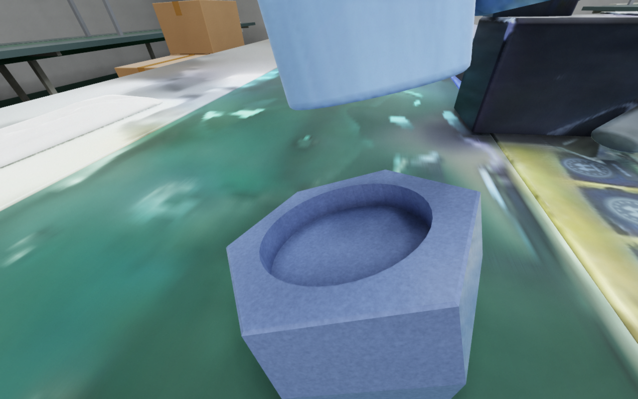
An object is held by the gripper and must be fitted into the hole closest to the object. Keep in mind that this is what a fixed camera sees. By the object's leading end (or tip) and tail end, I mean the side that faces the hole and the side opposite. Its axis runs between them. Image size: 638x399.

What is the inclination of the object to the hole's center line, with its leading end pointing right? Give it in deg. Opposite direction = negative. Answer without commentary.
-4
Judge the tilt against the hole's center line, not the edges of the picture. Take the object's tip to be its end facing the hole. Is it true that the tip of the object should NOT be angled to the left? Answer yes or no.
yes
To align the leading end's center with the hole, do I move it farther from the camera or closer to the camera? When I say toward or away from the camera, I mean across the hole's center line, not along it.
Closer
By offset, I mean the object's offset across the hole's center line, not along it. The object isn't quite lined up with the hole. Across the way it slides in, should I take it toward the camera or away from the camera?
toward
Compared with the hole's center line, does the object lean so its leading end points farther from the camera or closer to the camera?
Farther
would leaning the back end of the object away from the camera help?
yes
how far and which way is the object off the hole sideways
20 mm right
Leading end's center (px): [371, 88]
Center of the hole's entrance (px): [339, 221]
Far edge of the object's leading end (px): [362, 85]
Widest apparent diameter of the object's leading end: 185 px
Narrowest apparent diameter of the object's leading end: 16 px
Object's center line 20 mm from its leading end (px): [361, 9]
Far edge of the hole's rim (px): [339, 188]
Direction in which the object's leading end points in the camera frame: [0.22, 0.87, 0.44]
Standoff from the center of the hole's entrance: 36 mm
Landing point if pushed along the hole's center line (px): [391, 192]
